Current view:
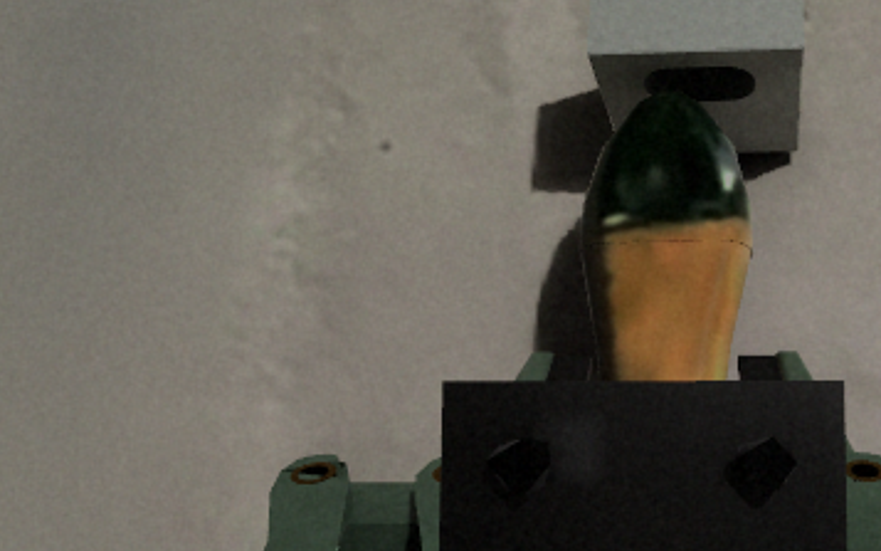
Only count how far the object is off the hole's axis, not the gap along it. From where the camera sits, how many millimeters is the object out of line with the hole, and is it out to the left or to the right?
6.9 mm, to the left
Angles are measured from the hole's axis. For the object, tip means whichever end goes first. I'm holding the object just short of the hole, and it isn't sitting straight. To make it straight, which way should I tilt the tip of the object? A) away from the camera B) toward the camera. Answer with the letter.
B
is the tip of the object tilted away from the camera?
yes
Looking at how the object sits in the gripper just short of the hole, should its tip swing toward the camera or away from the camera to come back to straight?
Its tip should swing 4° toward the camera.
